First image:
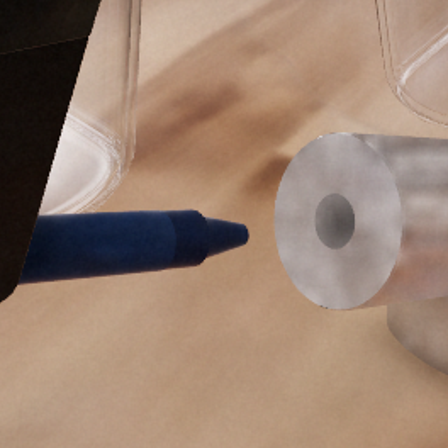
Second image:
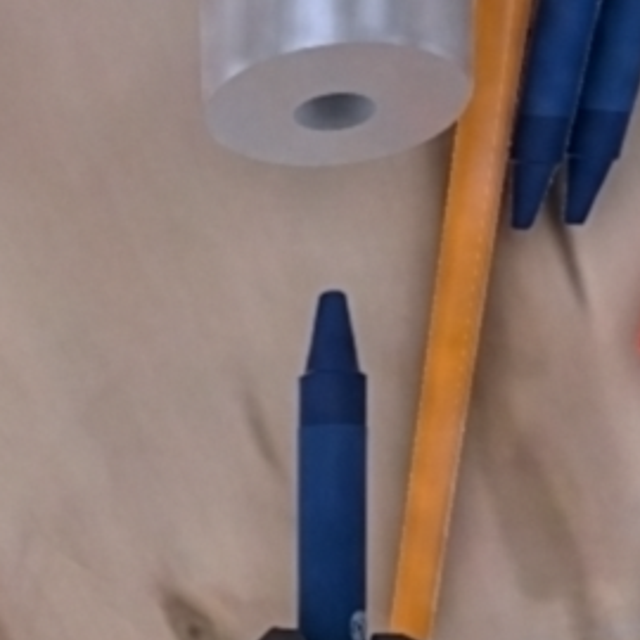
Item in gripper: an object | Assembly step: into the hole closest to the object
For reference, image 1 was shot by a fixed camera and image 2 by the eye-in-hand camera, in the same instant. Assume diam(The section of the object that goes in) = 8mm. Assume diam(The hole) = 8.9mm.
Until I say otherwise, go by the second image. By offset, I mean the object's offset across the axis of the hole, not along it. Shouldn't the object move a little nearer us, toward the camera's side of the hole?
Yes
